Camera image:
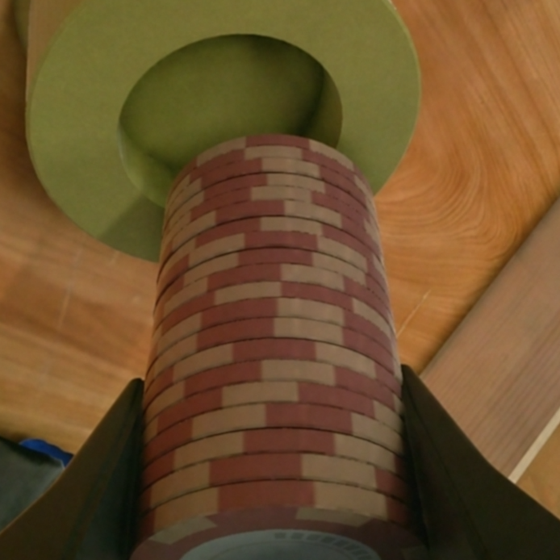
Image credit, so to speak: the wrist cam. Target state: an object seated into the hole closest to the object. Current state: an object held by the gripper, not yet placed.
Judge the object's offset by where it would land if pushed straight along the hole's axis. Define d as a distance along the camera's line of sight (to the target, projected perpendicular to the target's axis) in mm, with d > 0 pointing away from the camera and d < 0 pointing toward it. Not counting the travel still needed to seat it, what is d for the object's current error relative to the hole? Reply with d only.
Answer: 15.1
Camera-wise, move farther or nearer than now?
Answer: Nearer
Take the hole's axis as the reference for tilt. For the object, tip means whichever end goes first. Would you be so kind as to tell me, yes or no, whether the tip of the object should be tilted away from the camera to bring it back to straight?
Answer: No
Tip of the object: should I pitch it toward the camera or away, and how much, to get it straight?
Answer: Toward, 2°
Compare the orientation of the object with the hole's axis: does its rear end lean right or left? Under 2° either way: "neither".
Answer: left
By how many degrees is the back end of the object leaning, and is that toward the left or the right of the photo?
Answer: 10°, toward the left.
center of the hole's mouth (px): [232, 136]
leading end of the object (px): [270, 216]
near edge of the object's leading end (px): [249, 134]
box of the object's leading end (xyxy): [165, 133, 374, 284]
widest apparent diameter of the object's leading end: 208 px
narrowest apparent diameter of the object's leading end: 150 px
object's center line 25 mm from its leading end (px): [272, 320]
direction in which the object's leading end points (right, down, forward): [-0.02, -0.74, 0.68]
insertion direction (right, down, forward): [-0.20, -0.73, 0.66]
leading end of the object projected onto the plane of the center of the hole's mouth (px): [263, 191]
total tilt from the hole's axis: 10°
